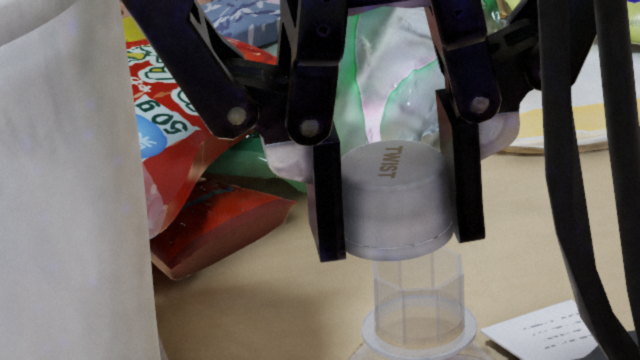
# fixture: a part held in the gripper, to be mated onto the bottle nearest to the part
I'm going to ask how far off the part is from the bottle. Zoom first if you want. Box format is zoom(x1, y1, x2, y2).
zoom(250, 60, 490, 300)
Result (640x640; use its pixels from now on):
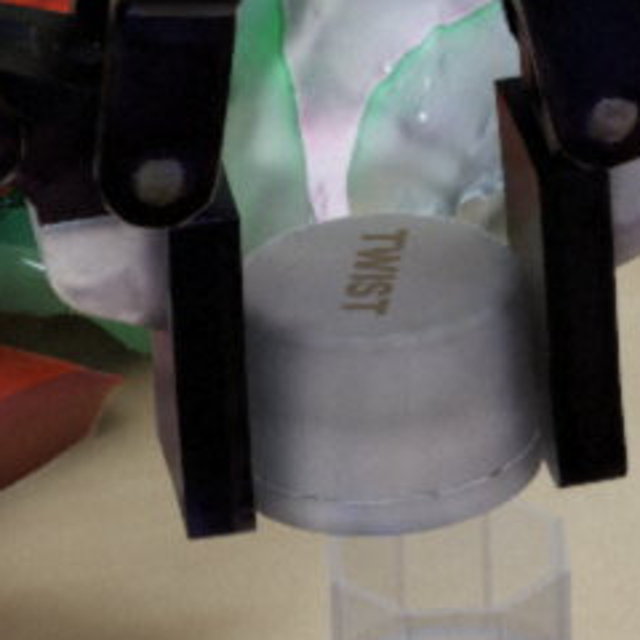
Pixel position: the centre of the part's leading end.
(387, 460)
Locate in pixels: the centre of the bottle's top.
(447, 549)
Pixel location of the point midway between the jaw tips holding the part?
(391, 466)
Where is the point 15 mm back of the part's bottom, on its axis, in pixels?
(376, 330)
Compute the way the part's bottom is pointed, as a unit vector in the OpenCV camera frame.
[0.08, 0.89, 0.45]
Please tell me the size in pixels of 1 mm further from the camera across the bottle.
5.2
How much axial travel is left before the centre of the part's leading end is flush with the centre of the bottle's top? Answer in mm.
13.8 mm
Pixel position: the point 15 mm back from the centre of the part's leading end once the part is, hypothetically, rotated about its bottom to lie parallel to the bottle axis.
(382, 334)
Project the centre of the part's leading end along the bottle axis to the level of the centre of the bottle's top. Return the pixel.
(391, 574)
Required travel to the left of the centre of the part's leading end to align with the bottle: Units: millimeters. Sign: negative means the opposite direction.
-5.9
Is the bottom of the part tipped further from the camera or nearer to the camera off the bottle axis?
Nearer
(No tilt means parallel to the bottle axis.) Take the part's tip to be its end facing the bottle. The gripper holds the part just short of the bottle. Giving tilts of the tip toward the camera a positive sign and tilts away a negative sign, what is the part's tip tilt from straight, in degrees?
+3°
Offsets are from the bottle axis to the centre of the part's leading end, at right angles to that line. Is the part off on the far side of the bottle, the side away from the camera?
No
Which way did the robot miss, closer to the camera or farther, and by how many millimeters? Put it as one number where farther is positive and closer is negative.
-4.6 mm
